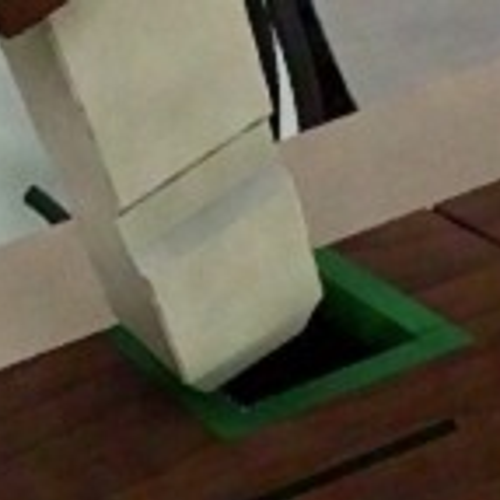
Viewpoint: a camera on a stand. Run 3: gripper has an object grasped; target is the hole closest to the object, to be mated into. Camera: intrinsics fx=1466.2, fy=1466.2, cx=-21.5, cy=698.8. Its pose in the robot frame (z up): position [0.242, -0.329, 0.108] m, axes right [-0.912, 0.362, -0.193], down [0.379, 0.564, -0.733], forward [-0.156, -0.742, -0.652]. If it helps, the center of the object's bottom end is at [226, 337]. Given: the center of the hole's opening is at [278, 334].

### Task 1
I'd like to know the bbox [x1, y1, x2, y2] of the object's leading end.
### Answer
[140, 273, 317, 406]
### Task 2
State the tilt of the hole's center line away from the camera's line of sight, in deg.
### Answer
61.0
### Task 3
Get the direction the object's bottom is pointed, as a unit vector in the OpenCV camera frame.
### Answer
[0.38, 0.56, 0.74]
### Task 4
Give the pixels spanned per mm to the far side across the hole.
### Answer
6.4
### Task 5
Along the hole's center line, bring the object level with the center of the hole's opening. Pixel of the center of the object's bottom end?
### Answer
[227, 355]
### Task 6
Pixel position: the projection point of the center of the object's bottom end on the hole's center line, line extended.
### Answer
[276, 316]
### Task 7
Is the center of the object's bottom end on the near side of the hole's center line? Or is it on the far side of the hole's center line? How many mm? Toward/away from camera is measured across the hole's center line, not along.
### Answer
2 mm to the near side
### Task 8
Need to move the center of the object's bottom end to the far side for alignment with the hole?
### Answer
Yes
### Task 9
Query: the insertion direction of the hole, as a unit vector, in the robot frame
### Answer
[0.00, 0.00, -1.00]
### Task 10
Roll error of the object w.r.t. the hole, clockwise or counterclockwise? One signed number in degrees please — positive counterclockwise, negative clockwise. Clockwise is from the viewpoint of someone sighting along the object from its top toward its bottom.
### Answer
0.6
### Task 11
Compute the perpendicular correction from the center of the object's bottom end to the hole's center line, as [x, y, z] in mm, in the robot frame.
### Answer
[-4.5, -0.2, 0.0]
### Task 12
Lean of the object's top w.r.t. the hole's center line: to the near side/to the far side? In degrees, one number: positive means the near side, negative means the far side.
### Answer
11.8
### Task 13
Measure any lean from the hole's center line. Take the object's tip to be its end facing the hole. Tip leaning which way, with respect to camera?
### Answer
Away from the camera.
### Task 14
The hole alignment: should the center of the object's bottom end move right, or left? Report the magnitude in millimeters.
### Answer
4 mm right
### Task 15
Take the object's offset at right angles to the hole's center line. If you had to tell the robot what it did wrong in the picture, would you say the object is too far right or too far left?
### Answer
I'd say it's too far left.
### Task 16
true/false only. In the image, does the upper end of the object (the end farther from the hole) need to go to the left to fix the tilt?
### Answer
false
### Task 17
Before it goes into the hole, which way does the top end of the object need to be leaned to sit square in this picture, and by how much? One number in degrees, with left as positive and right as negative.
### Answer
-10.4°
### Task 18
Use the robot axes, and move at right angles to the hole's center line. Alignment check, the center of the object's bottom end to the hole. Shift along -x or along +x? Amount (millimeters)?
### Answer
5 mm -x
